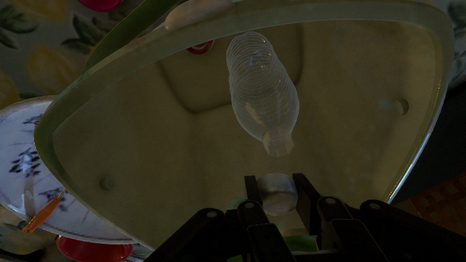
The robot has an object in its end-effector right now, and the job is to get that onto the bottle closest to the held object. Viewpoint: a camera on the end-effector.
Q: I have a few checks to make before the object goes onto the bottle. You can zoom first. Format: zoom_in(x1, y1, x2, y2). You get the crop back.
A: zoom_in(210, 120, 310, 220)
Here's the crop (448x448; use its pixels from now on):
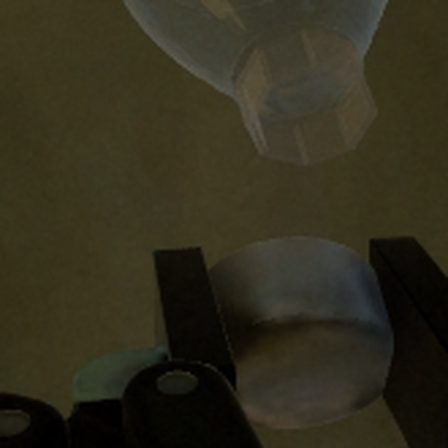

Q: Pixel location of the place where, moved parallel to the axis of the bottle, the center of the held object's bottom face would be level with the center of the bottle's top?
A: (245, 142)

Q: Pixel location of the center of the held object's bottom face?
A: (284, 295)

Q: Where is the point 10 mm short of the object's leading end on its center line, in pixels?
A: (295, 351)

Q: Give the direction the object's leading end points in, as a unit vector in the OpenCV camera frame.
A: [-0.04, -0.63, 0.78]

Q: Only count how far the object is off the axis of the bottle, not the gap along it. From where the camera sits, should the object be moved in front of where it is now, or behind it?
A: in front

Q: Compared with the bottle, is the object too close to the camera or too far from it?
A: Too far

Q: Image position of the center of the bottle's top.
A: (310, 117)

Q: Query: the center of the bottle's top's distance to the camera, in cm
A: 19.6 cm

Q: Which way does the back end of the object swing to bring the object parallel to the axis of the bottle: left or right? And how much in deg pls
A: 2 degrees right

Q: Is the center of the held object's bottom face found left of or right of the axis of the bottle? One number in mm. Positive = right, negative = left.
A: -11.9

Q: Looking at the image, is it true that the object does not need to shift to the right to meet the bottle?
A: No

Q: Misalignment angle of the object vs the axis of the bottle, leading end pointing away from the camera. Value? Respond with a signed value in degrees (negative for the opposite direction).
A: -1

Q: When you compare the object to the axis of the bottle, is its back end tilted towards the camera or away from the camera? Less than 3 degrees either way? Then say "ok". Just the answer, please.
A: ok
